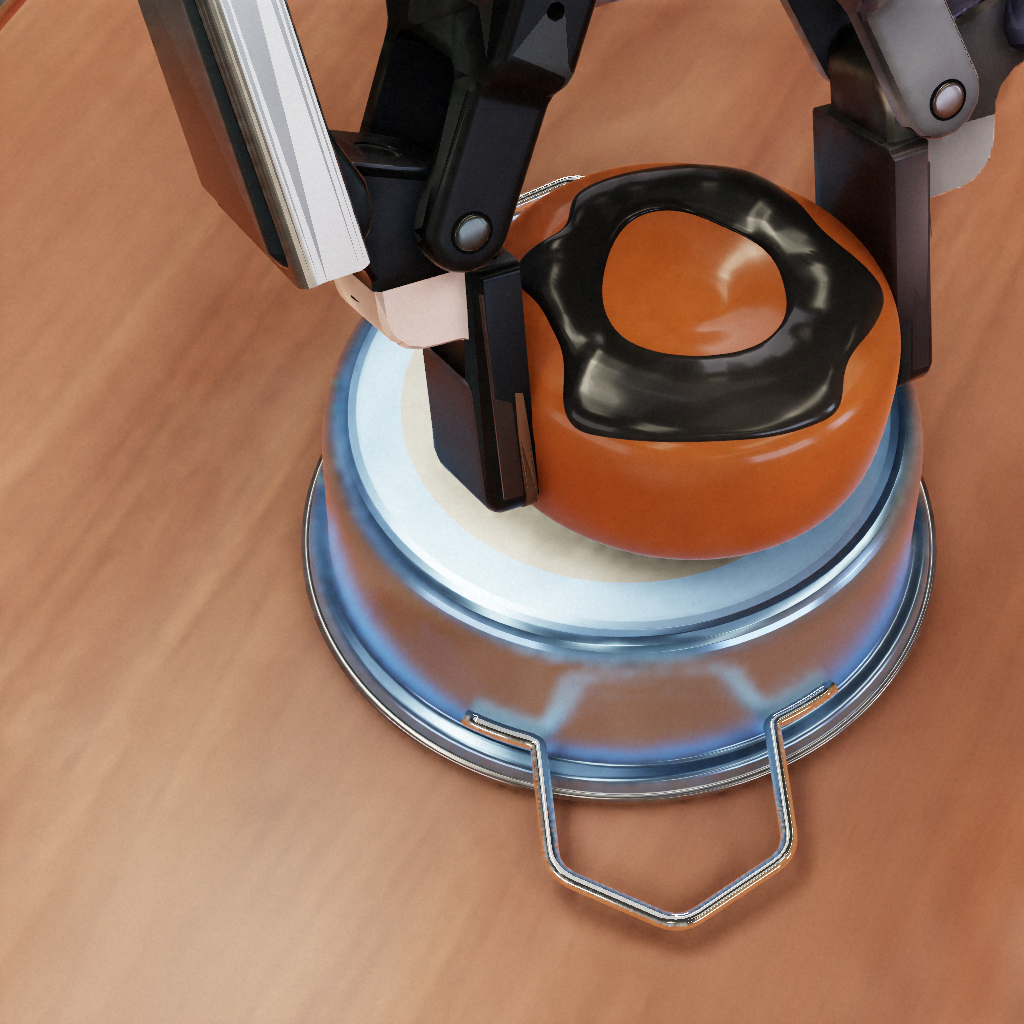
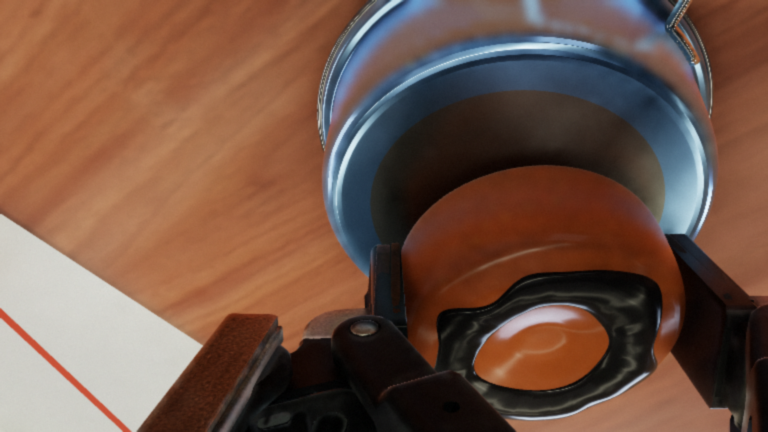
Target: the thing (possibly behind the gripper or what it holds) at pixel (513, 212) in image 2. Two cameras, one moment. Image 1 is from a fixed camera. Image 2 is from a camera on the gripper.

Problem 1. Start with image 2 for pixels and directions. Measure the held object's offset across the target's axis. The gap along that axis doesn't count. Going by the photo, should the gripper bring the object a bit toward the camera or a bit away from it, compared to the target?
A bit toward the camera, 9.7 mm.
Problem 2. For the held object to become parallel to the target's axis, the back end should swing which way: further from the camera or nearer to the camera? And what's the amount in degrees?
further, 0.3 deg
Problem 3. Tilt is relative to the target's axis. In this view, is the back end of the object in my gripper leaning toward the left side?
No
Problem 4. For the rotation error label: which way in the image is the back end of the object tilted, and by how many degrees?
Right, 5.6°
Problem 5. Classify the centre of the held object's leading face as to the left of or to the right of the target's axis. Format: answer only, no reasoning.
right
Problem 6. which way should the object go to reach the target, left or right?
left
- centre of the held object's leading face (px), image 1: (672, 410)
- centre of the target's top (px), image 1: (622, 402)
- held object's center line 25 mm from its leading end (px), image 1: (693, 286)
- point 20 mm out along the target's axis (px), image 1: (625, 312)
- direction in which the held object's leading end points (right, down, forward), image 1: [-0.07, 0.65, 0.76]
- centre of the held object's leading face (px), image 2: (525, 261)
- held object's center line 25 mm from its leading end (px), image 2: (544, 348)
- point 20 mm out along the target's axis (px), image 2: (518, 277)
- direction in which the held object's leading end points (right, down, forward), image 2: [-0.01, -0.67, 0.74]
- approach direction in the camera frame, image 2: [0.08, -0.68, 0.73]
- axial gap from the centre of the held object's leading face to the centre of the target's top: 6.5 mm
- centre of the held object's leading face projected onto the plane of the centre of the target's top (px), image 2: (523, 241)
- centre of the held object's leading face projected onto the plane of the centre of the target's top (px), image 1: (670, 439)
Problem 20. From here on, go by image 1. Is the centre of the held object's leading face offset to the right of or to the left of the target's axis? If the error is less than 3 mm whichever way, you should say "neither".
right
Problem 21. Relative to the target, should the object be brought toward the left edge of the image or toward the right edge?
It should be brought toward the left edge.
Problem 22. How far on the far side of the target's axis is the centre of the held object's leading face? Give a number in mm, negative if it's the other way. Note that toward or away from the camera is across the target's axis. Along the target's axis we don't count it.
-6.5
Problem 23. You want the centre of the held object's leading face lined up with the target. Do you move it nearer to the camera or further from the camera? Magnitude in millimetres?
further, 6.5 mm
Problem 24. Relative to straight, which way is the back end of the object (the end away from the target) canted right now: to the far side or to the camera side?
Far side
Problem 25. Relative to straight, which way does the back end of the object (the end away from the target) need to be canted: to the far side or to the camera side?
Camera side
